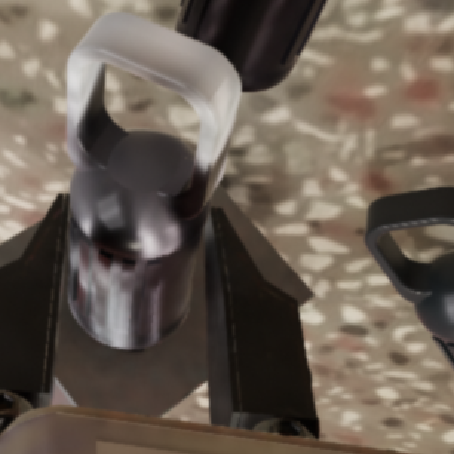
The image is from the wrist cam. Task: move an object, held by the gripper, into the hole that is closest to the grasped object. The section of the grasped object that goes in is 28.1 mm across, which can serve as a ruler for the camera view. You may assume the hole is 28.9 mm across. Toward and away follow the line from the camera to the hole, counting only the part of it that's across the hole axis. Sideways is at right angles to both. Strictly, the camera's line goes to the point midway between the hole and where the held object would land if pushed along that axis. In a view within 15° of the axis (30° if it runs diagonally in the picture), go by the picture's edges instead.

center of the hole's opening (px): (124, 294)
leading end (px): (128, 295)
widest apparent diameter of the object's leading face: 123 px
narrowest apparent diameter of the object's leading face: 106 px
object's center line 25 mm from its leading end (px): (136, 236)
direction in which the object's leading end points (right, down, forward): [0.03, 0.58, 0.82]
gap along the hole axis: 13.6 mm
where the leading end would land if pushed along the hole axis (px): (108, 319)
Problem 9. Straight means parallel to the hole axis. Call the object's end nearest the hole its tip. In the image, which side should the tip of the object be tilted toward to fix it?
Left
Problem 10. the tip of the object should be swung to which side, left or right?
left
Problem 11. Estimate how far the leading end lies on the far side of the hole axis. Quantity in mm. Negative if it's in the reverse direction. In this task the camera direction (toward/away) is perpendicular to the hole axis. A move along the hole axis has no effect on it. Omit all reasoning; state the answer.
-8.3
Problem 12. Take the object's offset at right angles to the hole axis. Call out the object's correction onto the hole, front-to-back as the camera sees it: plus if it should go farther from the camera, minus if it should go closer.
+8.3 mm
